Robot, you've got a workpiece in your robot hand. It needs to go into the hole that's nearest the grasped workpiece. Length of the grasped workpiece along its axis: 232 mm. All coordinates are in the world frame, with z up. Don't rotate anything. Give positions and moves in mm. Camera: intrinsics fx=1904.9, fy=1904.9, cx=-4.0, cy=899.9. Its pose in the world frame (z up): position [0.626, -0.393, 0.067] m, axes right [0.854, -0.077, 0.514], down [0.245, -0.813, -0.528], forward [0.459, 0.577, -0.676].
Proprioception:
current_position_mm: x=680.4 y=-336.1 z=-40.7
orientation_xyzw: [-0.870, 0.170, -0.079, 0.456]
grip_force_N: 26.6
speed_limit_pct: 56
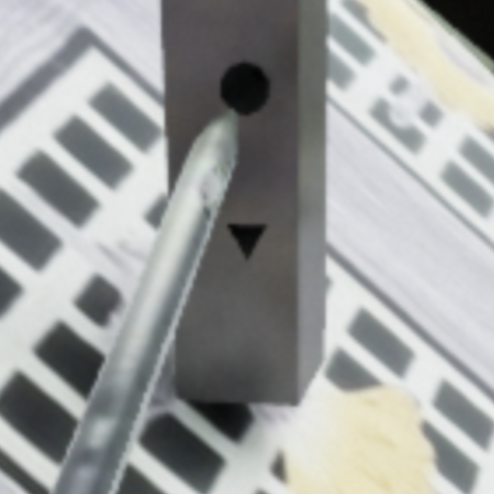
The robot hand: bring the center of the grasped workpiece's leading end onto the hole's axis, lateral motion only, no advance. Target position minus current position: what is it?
x=-0.5 y=0.3 z=2.8
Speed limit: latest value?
56%
